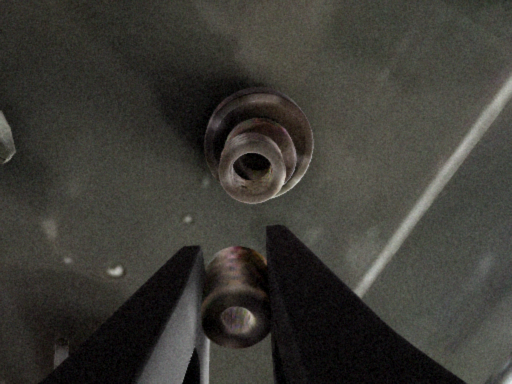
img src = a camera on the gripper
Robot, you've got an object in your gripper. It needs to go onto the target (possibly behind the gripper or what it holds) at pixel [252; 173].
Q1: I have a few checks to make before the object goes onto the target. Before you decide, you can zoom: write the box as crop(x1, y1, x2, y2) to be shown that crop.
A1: crop(100, 70, 410, 380)
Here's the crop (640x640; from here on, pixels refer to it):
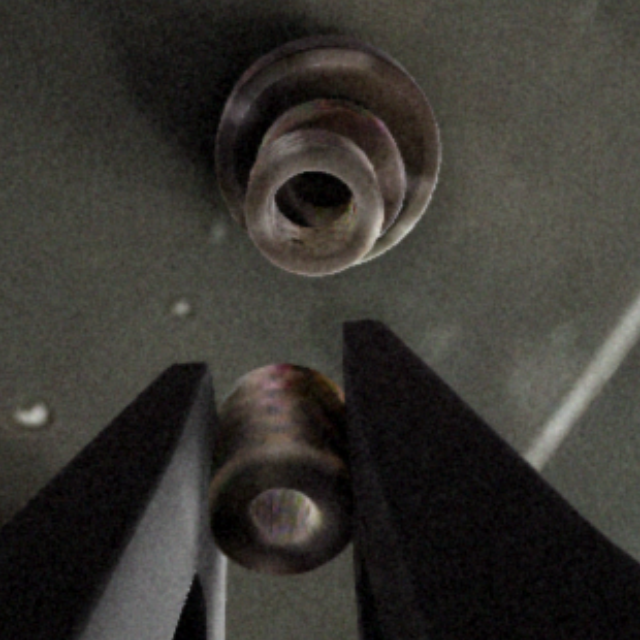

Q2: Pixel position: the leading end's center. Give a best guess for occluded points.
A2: (284, 418)

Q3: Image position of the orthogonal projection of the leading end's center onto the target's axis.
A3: (325, 338)

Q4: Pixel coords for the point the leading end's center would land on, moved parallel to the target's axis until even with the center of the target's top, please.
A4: (286, 274)

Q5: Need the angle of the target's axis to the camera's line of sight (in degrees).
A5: 19°

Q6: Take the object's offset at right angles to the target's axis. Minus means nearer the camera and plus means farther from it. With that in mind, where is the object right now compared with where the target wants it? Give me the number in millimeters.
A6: +7 mm

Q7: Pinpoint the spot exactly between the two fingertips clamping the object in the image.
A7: (280, 404)

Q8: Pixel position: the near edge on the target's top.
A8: (313, 145)

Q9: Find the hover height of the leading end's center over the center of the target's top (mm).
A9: 30 mm

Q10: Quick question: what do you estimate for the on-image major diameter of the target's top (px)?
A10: 140 px

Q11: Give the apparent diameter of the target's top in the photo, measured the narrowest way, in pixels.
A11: 131 px

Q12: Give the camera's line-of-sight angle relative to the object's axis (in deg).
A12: 34°

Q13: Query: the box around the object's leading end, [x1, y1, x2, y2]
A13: [216, 358, 352, 474]

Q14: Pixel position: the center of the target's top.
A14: (314, 214)

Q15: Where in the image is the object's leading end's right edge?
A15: (353, 415)

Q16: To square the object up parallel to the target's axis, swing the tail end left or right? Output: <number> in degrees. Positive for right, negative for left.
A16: 0

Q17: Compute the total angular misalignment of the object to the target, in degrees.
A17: 1°
